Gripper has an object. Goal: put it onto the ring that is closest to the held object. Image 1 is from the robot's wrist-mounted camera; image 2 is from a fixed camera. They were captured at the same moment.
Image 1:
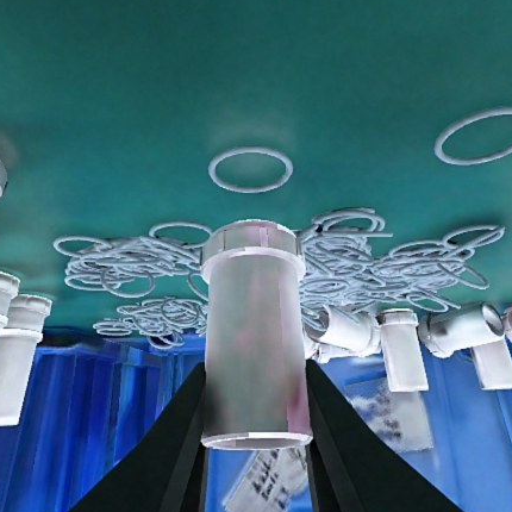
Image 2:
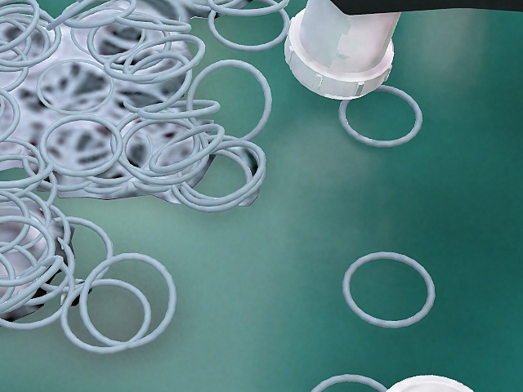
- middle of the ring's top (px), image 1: (250, 173)
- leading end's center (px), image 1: (252, 242)
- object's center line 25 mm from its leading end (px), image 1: (254, 327)
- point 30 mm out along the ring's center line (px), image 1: (253, 277)
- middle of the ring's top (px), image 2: (380, 113)
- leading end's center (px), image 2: (333, 65)
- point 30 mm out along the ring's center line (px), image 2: (393, 37)
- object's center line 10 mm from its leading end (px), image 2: (341, 40)
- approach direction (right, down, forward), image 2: [-0.05, 0.64, 0.76]
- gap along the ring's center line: 15 mm
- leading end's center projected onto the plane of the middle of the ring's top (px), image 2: (328, 102)
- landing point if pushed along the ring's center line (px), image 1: (251, 198)
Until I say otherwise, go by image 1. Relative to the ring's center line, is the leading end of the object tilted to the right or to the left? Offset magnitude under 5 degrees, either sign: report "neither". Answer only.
neither
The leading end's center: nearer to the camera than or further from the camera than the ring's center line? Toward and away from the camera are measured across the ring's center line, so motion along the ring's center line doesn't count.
further
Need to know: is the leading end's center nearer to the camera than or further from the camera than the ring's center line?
further
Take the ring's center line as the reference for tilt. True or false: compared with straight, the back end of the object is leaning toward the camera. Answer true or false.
true
